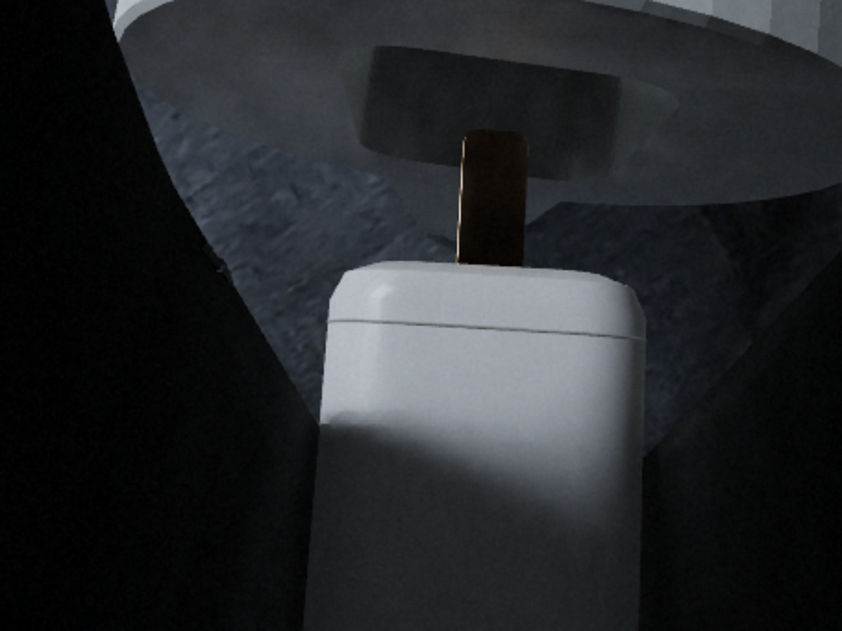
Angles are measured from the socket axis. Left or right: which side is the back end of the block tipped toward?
Right
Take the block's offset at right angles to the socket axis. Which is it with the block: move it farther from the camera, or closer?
Move it closer to the camera, 1.6 mm.
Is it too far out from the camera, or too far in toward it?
Too far out from the camera, 1.6 mm.
